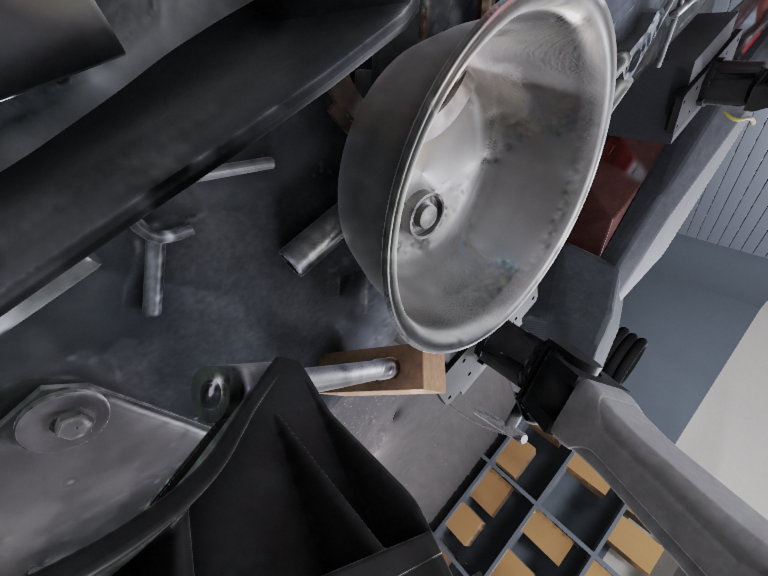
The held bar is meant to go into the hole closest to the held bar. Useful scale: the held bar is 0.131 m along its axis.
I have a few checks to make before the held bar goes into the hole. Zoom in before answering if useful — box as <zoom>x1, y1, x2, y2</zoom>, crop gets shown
<zoom>320, 330, 420, 430</zoom>
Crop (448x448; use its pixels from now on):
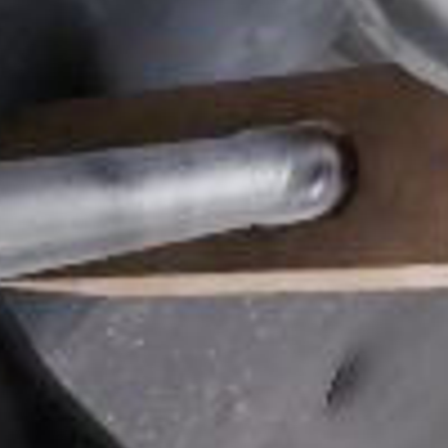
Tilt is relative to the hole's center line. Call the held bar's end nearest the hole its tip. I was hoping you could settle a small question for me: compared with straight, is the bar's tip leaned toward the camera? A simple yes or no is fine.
No
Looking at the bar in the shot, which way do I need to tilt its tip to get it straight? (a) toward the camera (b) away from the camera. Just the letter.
a
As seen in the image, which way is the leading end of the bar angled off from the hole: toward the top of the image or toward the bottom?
top
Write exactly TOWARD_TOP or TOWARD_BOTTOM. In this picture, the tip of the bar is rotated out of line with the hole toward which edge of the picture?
TOWARD_TOP
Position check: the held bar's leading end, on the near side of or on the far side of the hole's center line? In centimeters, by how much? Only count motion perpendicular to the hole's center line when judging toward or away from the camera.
0.0 cm
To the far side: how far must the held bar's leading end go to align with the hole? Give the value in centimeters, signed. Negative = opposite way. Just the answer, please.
0.0
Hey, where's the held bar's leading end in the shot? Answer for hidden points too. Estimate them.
(305, 168)
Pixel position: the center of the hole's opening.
(313, 168)
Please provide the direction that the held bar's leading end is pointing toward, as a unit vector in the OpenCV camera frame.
[0.45, 0.14, 0.88]
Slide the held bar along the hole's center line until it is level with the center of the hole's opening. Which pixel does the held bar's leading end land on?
(316, 170)
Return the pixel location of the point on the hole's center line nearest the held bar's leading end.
(302, 165)
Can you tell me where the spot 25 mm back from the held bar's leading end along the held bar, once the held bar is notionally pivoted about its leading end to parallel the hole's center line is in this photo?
(202, 144)
